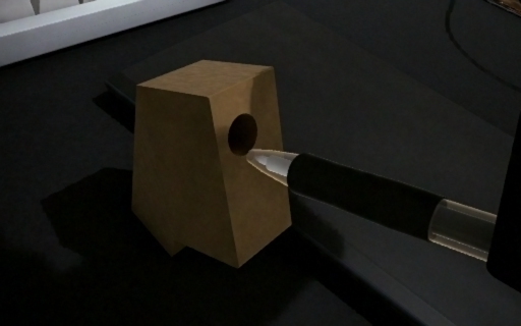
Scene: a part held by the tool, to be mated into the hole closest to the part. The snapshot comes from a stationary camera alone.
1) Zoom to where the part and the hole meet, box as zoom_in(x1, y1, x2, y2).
zoom_in(180, 50, 360, 230)
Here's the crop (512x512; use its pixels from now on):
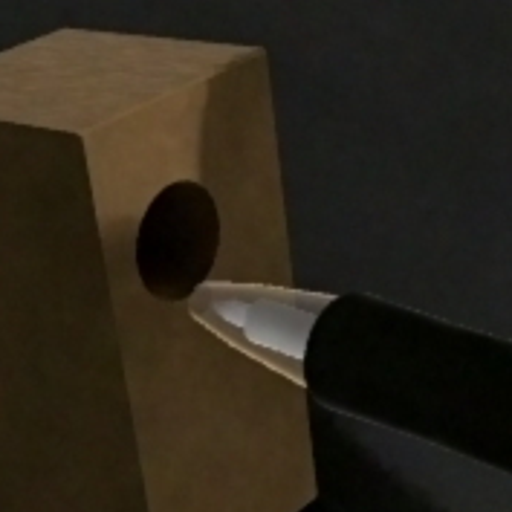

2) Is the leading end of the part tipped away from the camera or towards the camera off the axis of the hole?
towards

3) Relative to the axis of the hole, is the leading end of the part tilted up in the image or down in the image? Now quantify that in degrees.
up, 3.8 degrees

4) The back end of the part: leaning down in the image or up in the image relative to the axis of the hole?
down

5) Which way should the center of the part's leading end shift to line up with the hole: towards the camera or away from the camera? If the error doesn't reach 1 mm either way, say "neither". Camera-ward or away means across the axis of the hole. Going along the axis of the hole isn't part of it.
away

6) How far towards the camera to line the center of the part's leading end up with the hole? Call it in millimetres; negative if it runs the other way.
-2
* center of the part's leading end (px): (199, 300)
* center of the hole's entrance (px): (179, 241)
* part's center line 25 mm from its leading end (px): (408, 371)
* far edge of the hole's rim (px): (217, 251)
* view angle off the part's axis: 52.8 degrees
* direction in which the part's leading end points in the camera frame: [-0.77, -0.27, 0.58]
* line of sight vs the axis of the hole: 49.0 degrees
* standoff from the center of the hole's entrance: 6 mm
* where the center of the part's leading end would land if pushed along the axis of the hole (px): (156, 289)
